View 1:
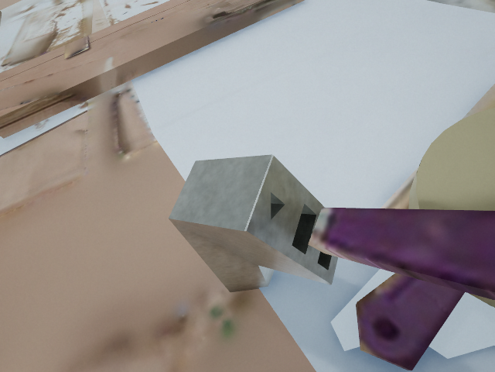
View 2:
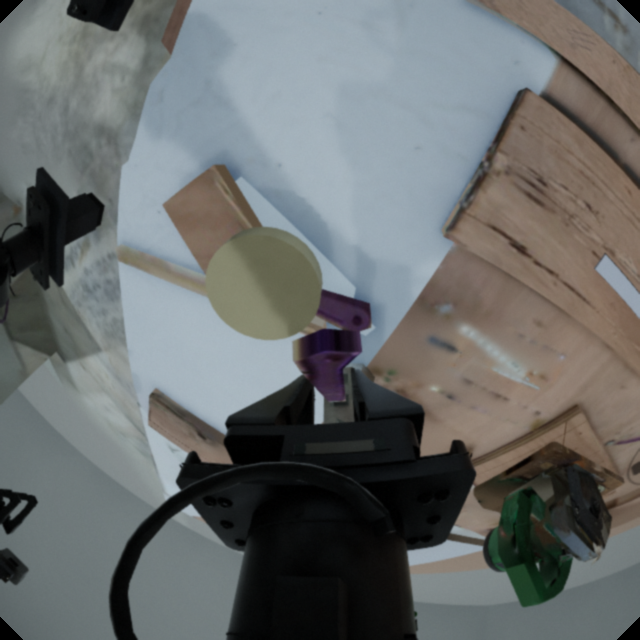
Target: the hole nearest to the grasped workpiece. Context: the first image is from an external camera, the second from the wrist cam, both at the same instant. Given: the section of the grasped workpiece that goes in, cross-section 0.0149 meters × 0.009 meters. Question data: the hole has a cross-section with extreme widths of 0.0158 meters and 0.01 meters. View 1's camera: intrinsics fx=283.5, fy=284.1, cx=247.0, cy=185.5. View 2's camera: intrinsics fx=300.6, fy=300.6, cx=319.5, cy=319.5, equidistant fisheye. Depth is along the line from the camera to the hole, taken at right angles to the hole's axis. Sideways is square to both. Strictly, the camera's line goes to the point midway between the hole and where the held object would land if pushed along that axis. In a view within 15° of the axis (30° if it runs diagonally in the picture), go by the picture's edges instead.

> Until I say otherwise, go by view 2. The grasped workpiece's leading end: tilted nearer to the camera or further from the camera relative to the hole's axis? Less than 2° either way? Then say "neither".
Further
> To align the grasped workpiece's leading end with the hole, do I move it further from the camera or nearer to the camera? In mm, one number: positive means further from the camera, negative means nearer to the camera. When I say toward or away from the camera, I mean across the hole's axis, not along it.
-1.5
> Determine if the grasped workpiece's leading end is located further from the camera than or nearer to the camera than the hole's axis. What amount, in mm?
Further, 1.5 mm
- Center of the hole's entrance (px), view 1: (304, 229)
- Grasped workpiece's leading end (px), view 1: (322, 230)
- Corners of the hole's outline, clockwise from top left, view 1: (304, 203), (316, 214), (305, 254), (291, 245)
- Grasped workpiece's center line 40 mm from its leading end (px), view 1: (455, 250)
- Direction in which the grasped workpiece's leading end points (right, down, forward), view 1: [-0.56, 0.01, 0.83]
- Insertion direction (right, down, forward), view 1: [-0.73, -0.01, 0.69]
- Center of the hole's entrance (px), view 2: (339, 400)
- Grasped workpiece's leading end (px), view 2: (337, 396)
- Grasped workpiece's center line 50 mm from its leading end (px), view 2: (331, 383)
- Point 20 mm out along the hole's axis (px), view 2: (335, 391)
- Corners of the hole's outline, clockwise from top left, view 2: (329, 395), (348, 394), (348, 405), (329, 406)
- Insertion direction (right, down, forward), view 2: [0.21, 0.58, 0.79]
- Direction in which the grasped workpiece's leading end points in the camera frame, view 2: [0.13, 0.41, 0.90]
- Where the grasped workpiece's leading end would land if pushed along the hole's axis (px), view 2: (338, 399)
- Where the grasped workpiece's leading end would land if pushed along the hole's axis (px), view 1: (307, 228)
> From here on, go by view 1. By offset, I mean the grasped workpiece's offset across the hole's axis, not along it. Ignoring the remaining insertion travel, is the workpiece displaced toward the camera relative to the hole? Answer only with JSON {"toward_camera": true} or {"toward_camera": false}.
{"toward_camera": false}
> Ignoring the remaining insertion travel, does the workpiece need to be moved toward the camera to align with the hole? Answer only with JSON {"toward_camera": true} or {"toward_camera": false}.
{"toward_camera": true}
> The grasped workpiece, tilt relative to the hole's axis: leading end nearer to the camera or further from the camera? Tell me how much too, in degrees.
Further, 13°
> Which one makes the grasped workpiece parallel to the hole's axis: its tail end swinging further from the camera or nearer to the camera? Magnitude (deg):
Further, 13°
